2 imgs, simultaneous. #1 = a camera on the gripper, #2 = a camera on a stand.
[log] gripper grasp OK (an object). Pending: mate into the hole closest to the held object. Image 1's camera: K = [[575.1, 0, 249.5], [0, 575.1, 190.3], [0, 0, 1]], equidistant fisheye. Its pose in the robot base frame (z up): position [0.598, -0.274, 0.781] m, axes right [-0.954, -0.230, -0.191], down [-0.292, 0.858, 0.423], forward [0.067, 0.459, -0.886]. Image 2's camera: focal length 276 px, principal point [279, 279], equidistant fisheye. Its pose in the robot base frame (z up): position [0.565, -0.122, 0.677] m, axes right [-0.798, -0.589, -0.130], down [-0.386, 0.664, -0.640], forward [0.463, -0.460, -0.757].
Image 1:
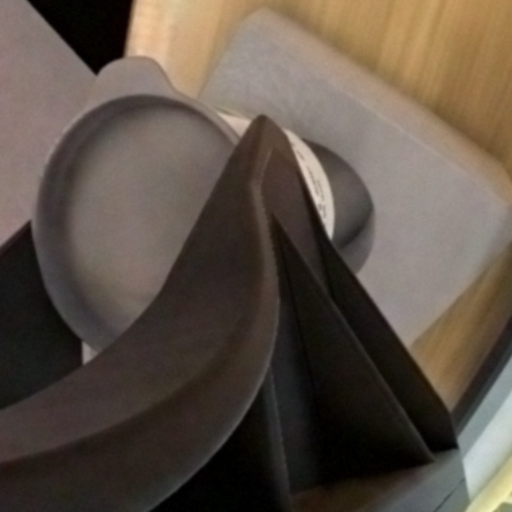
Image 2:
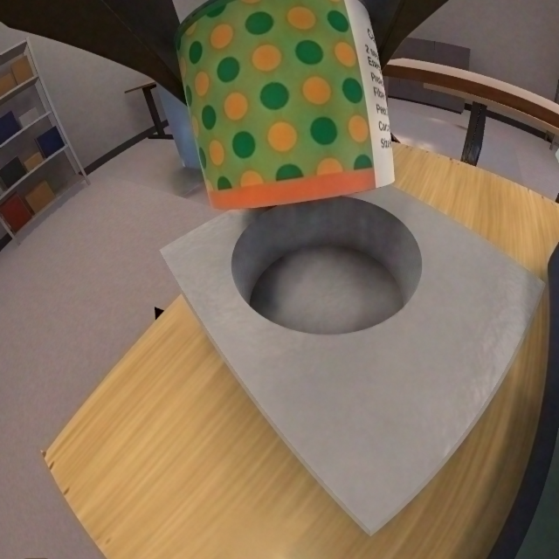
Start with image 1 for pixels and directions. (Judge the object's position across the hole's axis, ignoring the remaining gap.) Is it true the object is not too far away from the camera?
Yes
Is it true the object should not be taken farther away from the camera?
No
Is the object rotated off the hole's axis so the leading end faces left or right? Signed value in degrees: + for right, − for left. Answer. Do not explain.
18
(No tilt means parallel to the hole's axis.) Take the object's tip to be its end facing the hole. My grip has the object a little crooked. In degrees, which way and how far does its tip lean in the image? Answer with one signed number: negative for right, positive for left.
-18°
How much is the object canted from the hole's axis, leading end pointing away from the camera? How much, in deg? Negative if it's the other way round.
17
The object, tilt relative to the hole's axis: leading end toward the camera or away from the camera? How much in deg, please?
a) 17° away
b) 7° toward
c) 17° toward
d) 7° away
a
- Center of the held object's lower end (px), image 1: [238, 214]
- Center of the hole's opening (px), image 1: [280, 224]
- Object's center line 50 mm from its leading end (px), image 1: [150, 230]
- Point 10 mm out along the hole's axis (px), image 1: [276, 239]
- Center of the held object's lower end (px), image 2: [301, 187]
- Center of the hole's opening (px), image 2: [326, 248]
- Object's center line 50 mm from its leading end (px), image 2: [275, 46]
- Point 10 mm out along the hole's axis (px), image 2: [326, 224]
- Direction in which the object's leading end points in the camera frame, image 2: [0.17, 0.90, 0.41]
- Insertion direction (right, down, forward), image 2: [0.13, 0.64, 0.76]
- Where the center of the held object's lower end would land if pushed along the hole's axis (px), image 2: [305, 222]
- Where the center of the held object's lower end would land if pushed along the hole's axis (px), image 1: [247, 193]
